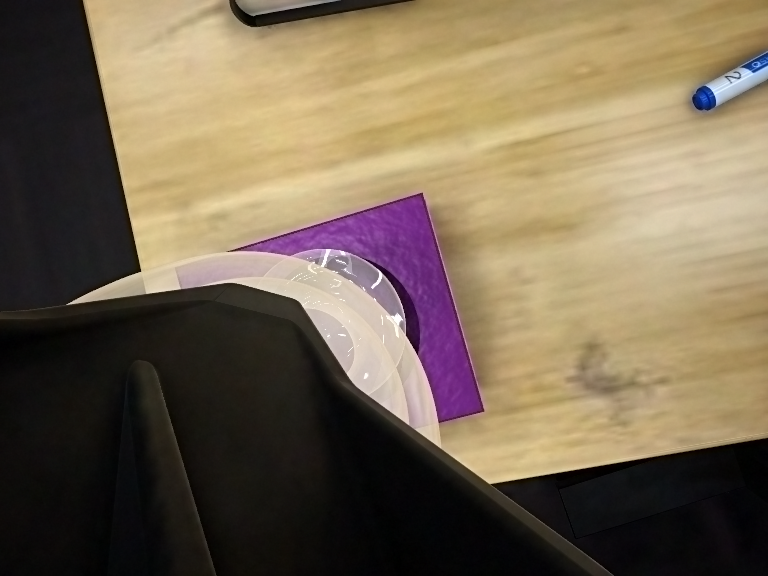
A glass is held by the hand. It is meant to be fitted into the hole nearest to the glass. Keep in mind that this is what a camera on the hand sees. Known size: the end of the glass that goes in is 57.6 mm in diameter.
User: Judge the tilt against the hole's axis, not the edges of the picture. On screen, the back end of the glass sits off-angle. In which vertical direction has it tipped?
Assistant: Down
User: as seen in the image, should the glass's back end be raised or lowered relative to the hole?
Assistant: it should be raised.
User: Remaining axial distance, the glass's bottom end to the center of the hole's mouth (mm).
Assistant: Unclear when looking along the axis: probably 0 to 23 mm. A side view would settle it.
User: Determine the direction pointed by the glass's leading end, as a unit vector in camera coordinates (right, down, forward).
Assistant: [0.11, -0.23, 0.97]
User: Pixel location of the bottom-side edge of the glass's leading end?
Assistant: (330, 399)
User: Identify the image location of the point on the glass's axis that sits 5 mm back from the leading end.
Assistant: (324, 330)
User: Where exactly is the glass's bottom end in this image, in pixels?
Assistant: (327, 326)
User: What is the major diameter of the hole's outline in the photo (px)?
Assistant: 160 px
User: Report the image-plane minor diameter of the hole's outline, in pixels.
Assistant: 155 px
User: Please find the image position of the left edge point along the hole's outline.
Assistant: (263, 333)
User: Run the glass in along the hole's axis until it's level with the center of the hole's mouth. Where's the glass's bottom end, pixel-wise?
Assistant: (332, 324)
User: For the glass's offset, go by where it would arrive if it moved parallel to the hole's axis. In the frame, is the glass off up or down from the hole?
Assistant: up
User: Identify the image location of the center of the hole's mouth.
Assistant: (340, 334)
